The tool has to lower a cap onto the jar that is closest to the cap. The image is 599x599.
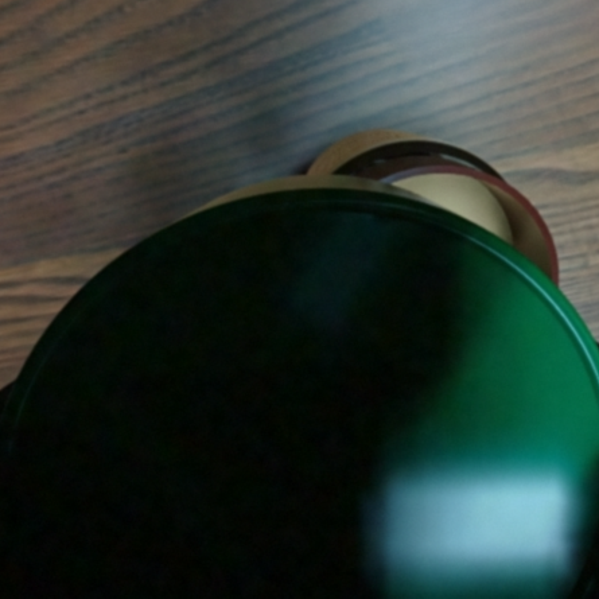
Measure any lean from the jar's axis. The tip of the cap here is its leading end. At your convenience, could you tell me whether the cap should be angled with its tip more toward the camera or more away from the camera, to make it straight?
Toward

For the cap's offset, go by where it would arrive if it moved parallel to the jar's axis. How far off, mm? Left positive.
24 mm

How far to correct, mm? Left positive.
-24 mm

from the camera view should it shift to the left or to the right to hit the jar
to the right
